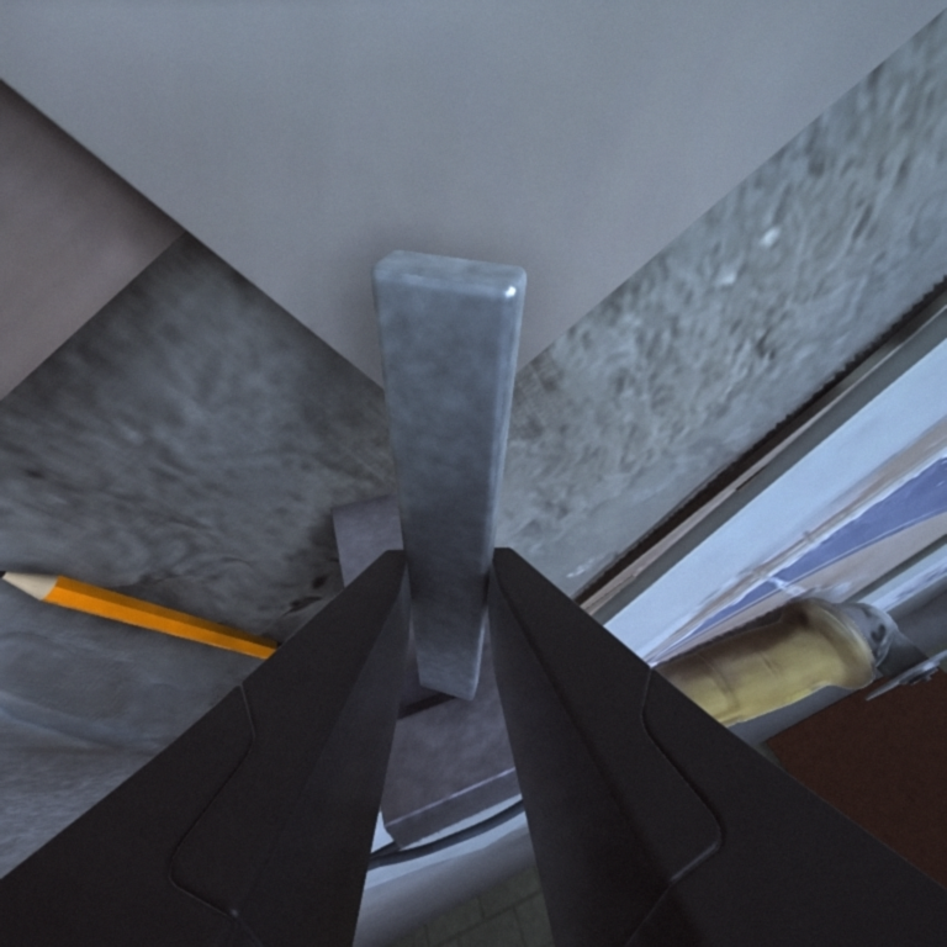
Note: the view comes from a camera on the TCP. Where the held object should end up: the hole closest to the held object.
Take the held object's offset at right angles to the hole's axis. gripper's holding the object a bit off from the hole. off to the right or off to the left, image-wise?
to the right

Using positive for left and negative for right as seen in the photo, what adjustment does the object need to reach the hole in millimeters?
+6.2 mm

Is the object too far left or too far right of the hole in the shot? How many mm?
Right, 6.2 mm

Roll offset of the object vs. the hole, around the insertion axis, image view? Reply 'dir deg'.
cw 36

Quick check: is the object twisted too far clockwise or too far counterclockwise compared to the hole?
clockwise

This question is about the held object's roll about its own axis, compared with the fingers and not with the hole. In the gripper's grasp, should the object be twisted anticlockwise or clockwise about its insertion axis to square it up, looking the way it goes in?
Anticlockwise
